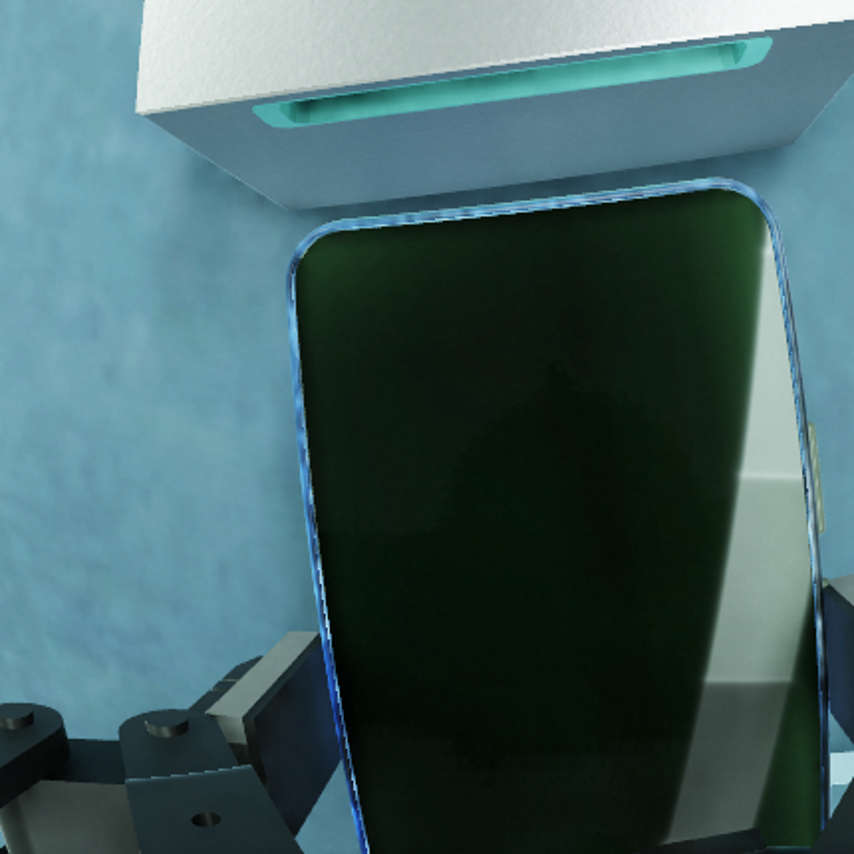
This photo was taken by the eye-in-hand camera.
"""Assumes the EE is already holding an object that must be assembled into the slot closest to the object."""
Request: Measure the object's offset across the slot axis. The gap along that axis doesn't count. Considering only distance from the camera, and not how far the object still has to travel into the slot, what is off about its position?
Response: It is too close to the camera
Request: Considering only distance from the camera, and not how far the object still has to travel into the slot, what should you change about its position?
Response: Move it farther from the camera
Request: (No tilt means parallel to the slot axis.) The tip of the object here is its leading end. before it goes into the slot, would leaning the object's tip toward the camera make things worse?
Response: yes
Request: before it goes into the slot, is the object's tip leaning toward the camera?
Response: yes
